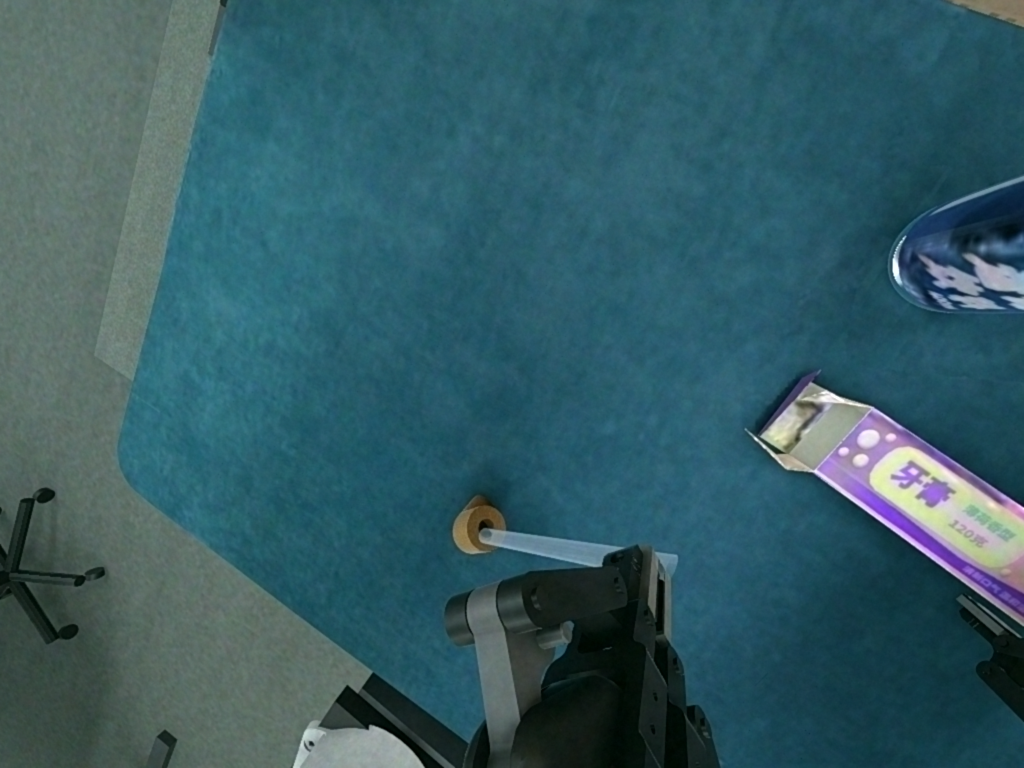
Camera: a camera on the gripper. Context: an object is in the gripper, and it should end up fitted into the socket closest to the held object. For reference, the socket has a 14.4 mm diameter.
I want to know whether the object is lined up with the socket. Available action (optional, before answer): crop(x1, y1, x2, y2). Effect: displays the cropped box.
crop(430, 480, 530, 580)
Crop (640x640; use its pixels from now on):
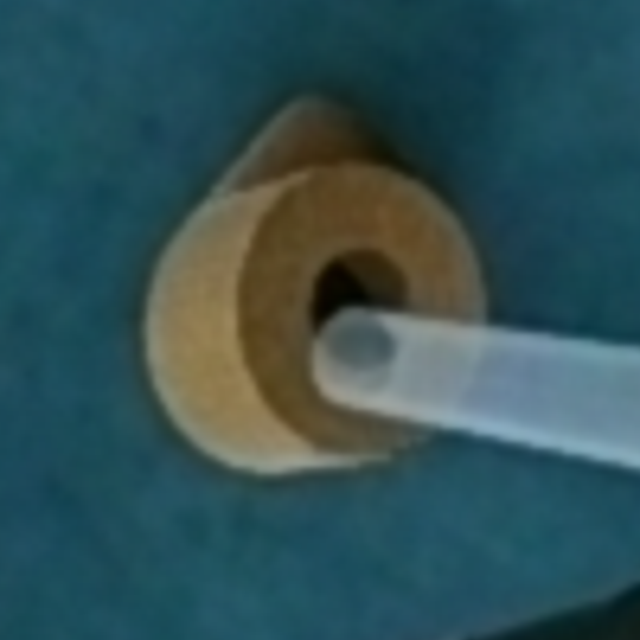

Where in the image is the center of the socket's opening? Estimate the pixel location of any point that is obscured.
(362,308)

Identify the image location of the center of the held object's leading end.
(353,357)

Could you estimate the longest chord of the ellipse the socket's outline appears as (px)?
122 px

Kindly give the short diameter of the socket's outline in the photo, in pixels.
103 px

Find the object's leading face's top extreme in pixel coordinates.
(349,309)

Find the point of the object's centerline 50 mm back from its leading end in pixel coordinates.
(554,392)

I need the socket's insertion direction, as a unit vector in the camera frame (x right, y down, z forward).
[-0.50, 0.36, 0.79]

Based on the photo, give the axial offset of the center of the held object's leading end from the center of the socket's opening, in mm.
10.1 mm

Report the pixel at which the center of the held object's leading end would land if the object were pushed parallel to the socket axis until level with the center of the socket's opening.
(316,363)

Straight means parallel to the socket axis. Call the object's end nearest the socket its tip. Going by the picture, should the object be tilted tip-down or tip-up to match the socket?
tip-down

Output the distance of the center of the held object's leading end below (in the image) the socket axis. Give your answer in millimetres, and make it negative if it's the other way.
+5.4

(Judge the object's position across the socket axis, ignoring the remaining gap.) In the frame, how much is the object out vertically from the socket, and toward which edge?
5.4 mm, toward the bottom edge

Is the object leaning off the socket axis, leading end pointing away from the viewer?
Yes

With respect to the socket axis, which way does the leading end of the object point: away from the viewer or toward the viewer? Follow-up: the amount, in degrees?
Away, 3 degrees

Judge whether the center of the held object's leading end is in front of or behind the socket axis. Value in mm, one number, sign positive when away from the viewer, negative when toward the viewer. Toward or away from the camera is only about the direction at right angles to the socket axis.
-7.4

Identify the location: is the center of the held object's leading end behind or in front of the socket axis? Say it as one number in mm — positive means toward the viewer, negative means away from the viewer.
+7.4
